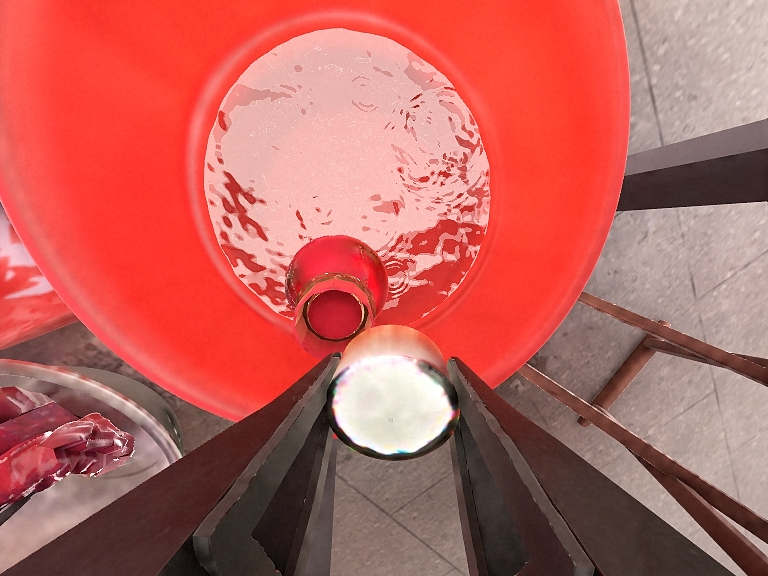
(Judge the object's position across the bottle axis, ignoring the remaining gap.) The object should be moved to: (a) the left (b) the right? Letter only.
a
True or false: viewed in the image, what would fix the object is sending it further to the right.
False
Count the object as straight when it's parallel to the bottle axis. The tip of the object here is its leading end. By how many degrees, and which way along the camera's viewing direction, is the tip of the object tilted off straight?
2° toward the camera
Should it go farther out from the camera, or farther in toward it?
Farther in toward the camera, 15.2 mm.
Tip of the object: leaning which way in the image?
Right
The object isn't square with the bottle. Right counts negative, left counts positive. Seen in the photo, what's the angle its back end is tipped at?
12°
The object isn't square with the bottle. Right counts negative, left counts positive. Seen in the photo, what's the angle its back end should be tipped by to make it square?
-12°
